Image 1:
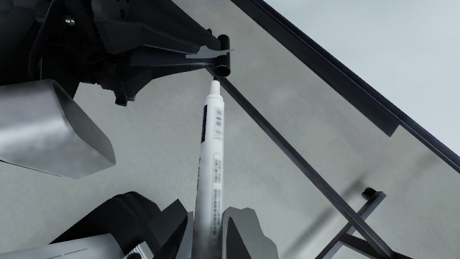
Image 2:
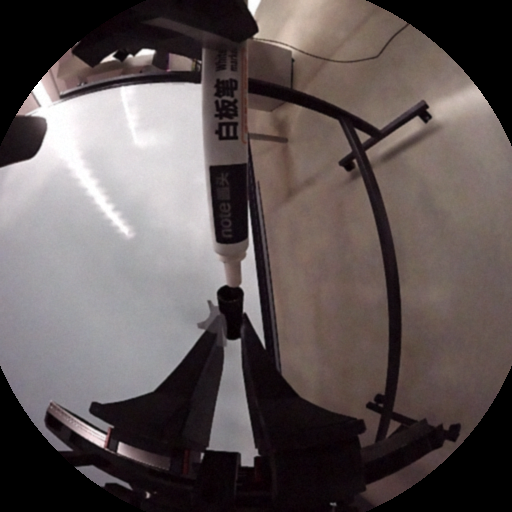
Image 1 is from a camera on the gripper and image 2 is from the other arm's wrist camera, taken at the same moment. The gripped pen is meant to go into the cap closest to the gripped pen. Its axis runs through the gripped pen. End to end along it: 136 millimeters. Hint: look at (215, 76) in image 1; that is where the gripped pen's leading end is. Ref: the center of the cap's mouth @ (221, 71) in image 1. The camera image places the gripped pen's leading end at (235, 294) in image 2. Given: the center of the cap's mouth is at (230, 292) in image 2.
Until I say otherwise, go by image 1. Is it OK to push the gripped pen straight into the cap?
Not yet. Tilt the gripped pen's rear end 3 degrees further from the camera, pivoting on its leading end. Move the gripped pen 4.9 mm to the right and 1.9 mm nearer to the camera. Then slide it straight in.
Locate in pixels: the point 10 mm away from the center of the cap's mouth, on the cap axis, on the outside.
(221, 81)
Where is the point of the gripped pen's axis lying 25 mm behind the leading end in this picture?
(214, 101)
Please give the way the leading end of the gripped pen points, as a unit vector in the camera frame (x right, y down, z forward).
[0.00, -0.89, 0.45]
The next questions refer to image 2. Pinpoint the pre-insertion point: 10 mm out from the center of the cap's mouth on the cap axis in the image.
(229, 277)
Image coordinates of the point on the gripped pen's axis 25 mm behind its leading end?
(231, 250)
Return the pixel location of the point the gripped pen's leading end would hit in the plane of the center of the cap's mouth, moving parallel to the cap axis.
(235, 299)
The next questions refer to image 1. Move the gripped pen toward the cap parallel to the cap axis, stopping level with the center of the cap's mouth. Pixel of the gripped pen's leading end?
(215, 72)
